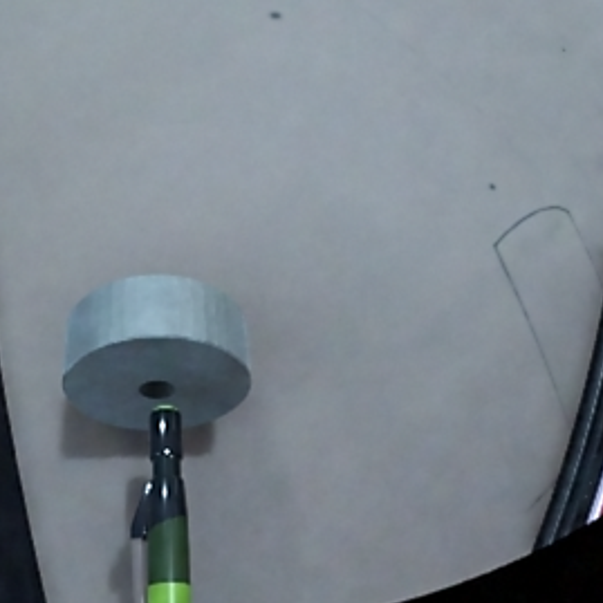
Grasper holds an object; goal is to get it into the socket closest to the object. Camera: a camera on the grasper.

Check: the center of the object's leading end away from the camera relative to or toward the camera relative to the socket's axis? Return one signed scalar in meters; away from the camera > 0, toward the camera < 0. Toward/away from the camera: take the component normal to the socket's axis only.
0.0000
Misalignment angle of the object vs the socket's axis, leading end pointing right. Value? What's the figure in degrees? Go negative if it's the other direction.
-0.2
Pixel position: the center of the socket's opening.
(157, 389)
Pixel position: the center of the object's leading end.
(165, 410)
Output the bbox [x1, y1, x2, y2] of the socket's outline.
[138, 380, 175, 398]
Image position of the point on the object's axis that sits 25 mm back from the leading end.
(167, 490)
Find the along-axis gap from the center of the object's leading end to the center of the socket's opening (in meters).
0.0069
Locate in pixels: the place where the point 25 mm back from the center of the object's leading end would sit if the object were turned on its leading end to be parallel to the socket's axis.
(166, 490)
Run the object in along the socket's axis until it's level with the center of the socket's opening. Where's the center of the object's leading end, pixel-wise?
(164, 389)
